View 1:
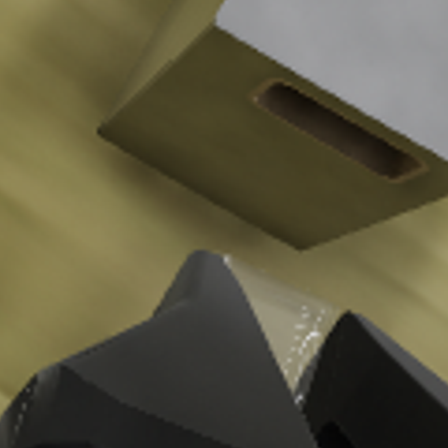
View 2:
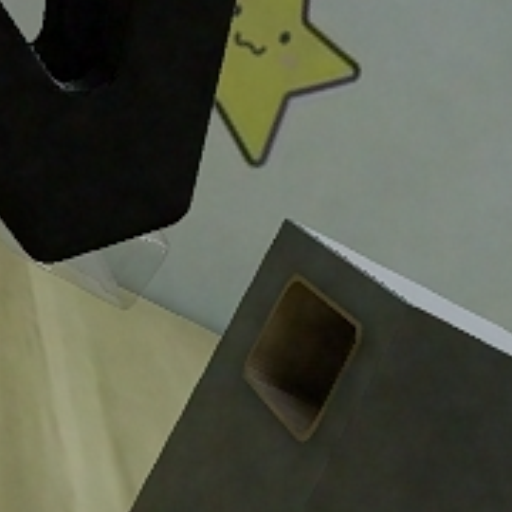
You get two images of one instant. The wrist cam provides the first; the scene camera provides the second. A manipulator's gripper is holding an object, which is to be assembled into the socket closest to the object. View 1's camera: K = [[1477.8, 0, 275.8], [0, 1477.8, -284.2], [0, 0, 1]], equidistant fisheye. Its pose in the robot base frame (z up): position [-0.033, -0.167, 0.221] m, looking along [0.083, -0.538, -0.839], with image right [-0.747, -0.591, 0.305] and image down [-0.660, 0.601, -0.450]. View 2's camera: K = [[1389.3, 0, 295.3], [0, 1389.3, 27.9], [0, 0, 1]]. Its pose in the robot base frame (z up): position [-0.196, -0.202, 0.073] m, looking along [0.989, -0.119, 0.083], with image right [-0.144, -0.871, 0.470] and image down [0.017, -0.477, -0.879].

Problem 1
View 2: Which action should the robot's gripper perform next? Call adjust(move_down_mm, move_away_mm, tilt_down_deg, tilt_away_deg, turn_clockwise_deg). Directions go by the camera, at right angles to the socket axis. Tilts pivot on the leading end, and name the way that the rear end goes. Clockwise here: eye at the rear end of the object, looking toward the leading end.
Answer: adjust(2.1, 0.4, 2, 7, -8)
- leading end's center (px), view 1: (267, 282)
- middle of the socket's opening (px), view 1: (337, 132)
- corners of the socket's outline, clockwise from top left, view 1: (250, 100), (279, 79), (426, 164), (390, 180)
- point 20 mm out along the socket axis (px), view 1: (265, 276)
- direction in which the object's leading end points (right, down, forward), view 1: [0.31, -0.75, 0.58]
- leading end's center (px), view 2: (129, 246)
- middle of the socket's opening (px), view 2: (299, 352)
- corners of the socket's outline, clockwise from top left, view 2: (293, 276), (361, 331), (304, 440), (244, 370)
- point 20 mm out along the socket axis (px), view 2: (128, 269)
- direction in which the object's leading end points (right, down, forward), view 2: [0.75, 0.51, 0.42]
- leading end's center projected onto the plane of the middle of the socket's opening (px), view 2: (309, 333)
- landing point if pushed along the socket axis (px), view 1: (343, 129)
